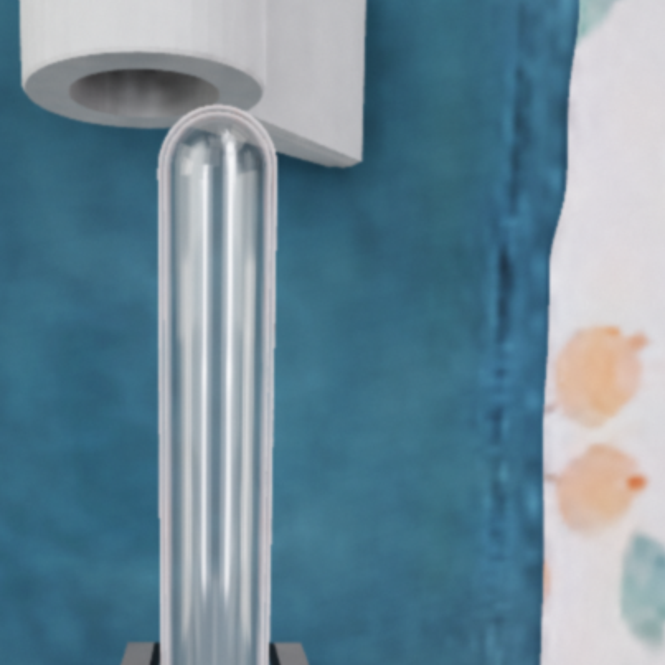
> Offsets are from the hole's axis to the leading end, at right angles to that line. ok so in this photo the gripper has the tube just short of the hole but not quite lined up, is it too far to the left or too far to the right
too far to the right

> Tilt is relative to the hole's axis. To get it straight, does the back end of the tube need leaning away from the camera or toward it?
Toward the camera

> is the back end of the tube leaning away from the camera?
yes

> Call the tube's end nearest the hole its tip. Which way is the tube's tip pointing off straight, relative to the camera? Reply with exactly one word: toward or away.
toward
